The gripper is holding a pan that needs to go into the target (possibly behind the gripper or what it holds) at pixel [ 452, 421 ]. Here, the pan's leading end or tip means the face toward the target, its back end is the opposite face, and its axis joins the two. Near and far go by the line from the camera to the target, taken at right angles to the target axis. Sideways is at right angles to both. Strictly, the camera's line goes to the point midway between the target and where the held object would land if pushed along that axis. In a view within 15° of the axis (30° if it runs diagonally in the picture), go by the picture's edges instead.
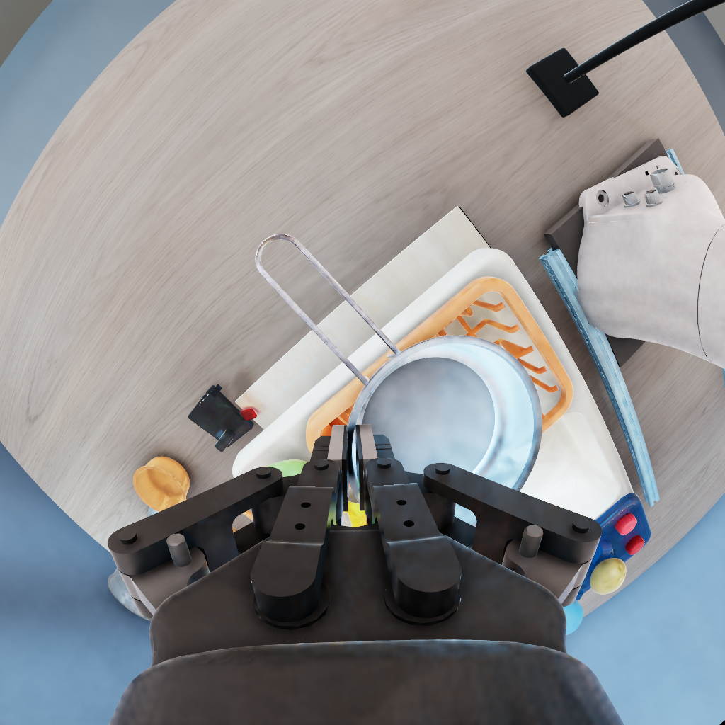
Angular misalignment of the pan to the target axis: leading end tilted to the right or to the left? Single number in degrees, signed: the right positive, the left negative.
-12
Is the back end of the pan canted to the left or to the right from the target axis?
right
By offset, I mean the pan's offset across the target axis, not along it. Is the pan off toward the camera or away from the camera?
toward the camera
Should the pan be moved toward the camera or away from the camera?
away from the camera
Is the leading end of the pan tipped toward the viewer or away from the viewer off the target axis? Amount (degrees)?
away, 8°
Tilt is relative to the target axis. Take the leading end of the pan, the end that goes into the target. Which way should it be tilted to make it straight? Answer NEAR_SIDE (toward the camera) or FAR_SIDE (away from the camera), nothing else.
NEAR_SIDE
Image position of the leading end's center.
(432, 428)
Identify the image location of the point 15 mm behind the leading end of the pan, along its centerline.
(442, 436)
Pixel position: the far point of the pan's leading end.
(465, 486)
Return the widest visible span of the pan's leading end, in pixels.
161 px
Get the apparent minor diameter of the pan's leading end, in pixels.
144 px
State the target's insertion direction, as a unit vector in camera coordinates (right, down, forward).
[-0.04, -0.32, 0.95]
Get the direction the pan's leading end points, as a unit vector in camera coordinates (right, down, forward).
[-0.16, -0.10, 0.98]
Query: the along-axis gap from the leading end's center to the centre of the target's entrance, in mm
29.2 mm
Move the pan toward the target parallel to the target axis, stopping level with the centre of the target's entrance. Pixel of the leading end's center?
(421, 404)
